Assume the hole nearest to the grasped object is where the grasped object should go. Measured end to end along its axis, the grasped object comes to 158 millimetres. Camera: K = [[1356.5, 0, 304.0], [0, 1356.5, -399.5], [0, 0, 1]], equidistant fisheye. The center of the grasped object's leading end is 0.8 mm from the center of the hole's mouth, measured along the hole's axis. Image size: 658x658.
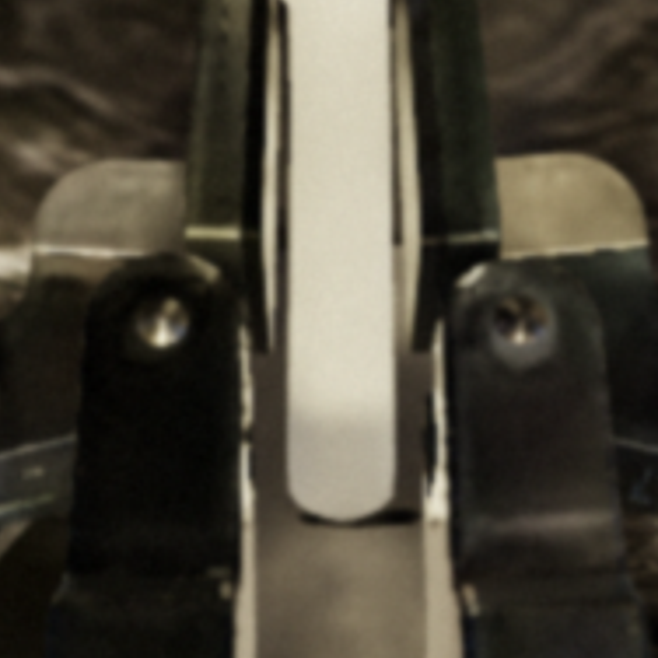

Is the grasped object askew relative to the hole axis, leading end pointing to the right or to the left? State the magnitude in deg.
left, 5°
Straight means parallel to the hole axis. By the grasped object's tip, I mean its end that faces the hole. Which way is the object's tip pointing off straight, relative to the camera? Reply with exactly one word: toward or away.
toward
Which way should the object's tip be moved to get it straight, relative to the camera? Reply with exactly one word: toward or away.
away
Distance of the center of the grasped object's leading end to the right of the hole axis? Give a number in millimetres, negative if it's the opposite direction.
-2
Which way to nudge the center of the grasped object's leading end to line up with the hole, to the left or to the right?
right
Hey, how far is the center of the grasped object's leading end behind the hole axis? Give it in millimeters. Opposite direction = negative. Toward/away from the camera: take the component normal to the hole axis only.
1
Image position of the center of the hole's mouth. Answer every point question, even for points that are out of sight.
(360, 519)
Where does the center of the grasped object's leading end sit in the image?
(342, 515)
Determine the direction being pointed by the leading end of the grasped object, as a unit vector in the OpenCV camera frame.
[0.04, 0.96, 0.26]
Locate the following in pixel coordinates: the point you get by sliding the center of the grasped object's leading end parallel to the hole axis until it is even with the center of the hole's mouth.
(342, 518)
